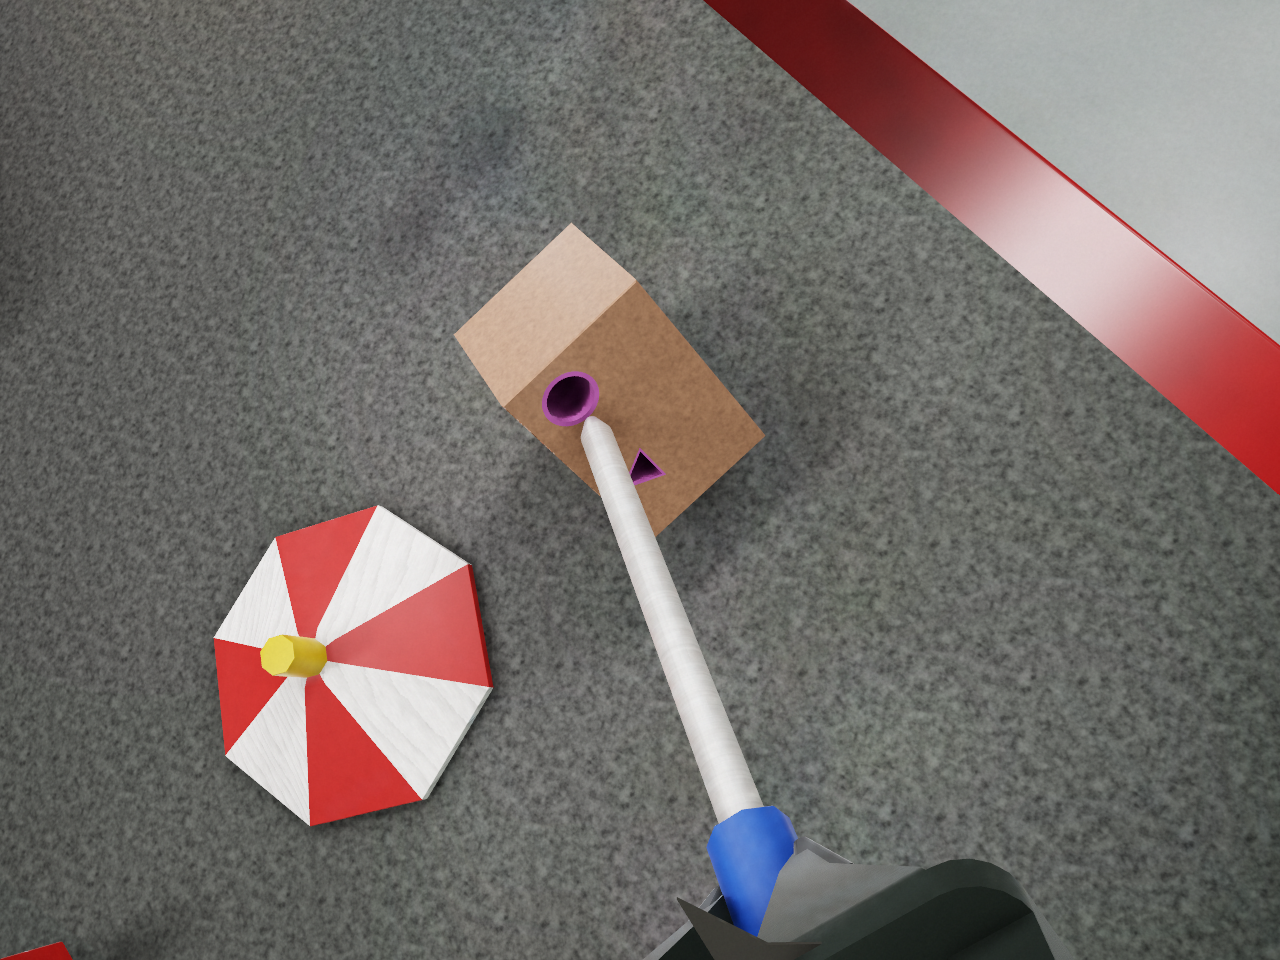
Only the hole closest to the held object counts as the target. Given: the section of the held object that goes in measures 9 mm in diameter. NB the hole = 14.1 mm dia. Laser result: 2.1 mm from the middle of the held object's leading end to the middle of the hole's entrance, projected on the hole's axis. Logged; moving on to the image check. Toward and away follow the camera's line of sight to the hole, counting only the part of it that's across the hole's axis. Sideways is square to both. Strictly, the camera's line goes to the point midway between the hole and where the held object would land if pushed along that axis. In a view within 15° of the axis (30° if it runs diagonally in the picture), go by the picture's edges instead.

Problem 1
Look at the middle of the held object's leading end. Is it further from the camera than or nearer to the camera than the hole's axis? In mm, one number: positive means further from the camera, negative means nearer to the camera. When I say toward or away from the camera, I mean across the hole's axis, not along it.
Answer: 8.7

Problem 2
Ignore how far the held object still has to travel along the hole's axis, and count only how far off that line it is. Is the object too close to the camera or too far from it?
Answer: Too far

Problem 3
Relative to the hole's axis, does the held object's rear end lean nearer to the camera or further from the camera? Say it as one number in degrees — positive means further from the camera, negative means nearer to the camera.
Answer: 0

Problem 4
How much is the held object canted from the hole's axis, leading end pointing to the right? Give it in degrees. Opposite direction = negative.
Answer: 11

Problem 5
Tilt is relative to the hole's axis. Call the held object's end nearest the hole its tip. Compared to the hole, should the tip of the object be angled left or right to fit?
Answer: Left.
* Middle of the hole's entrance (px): (570, 399)
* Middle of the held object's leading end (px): (591, 421)
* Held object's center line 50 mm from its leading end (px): (635, 538)
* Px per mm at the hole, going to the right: 3.6
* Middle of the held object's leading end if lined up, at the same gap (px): (573, 402)
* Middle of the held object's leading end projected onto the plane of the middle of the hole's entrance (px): (588, 418)
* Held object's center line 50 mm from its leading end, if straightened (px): (666, 515)
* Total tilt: 11°
